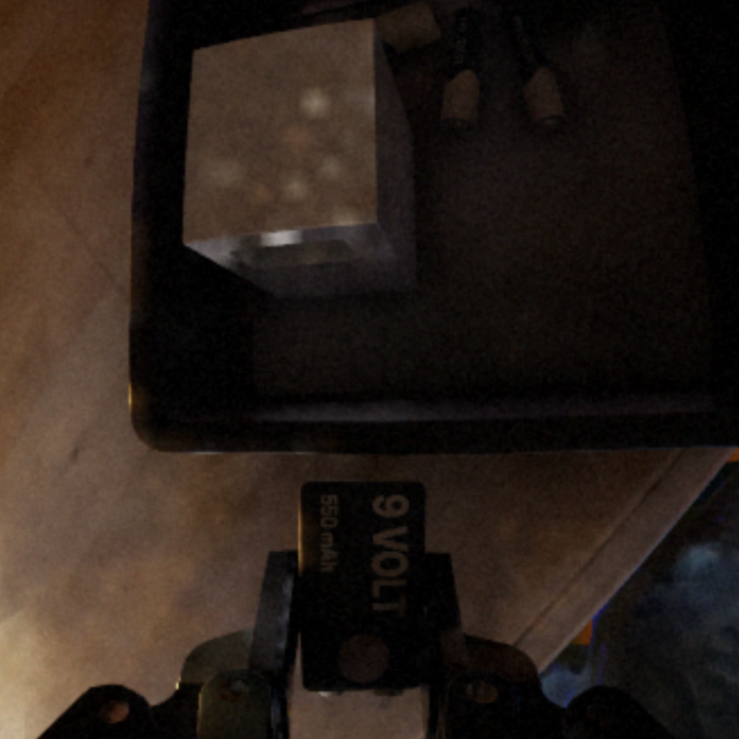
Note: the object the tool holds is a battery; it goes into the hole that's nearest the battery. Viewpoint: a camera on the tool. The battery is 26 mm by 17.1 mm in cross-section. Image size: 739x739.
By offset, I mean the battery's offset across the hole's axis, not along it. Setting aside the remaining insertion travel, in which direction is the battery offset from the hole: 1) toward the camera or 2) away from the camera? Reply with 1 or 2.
1
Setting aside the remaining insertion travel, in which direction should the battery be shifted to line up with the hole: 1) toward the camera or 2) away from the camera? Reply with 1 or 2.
2
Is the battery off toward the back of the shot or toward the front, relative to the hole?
Toward the front
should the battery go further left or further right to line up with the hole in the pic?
further left
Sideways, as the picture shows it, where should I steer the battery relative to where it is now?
Further left
